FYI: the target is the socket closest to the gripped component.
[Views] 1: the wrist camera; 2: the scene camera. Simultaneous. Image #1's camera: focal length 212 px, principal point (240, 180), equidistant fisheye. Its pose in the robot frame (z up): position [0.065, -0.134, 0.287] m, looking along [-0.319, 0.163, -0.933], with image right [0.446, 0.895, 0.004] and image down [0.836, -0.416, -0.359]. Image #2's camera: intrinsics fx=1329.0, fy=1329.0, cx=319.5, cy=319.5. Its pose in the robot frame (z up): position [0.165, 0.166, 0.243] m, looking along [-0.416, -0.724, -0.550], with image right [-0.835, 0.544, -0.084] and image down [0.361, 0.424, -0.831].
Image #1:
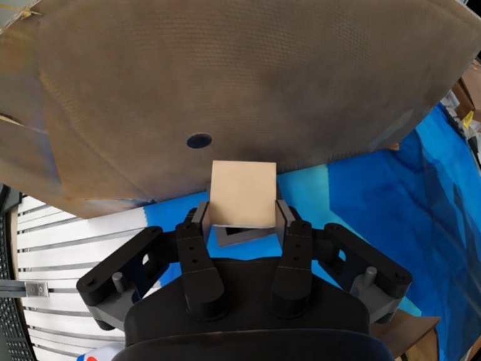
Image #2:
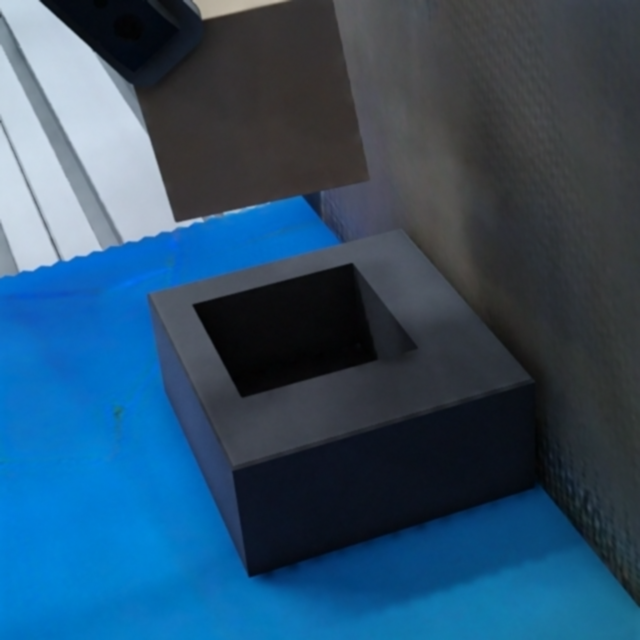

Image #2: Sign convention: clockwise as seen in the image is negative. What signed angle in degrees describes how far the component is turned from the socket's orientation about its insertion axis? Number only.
-15

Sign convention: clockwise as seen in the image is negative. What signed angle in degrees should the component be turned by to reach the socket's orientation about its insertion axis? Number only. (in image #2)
15

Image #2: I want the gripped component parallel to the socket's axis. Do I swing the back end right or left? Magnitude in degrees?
right, 7°

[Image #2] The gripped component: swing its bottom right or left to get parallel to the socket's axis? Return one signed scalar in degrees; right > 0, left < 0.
-7

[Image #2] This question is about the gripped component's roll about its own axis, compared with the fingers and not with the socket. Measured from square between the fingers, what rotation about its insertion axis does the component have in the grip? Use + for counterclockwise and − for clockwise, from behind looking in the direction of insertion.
-3°

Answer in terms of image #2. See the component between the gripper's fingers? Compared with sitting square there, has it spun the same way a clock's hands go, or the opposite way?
It has spun the same way as a clock's hands, by 3°.

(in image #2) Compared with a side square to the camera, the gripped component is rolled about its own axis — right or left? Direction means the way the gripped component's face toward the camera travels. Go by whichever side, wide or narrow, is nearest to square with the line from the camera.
left

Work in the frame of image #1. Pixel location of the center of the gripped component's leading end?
(243, 202)

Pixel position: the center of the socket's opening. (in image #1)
(242, 210)

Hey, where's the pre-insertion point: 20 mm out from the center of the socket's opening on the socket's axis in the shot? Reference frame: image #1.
(243, 206)

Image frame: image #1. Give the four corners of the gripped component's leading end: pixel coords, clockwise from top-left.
(219, 176), (268, 178), (267, 228), (216, 226)

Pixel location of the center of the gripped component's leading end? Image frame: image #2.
(268, 158)

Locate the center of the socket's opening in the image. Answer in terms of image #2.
(300, 325)

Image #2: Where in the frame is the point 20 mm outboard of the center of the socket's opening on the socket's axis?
(294, 264)

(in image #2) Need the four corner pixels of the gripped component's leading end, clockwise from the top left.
(177, 138), (351, 100), (370, 181), (175, 224)

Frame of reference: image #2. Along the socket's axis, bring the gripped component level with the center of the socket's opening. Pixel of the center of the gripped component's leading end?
(288, 326)

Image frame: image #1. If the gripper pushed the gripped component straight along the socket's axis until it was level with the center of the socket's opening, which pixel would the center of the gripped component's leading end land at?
(242, 213)
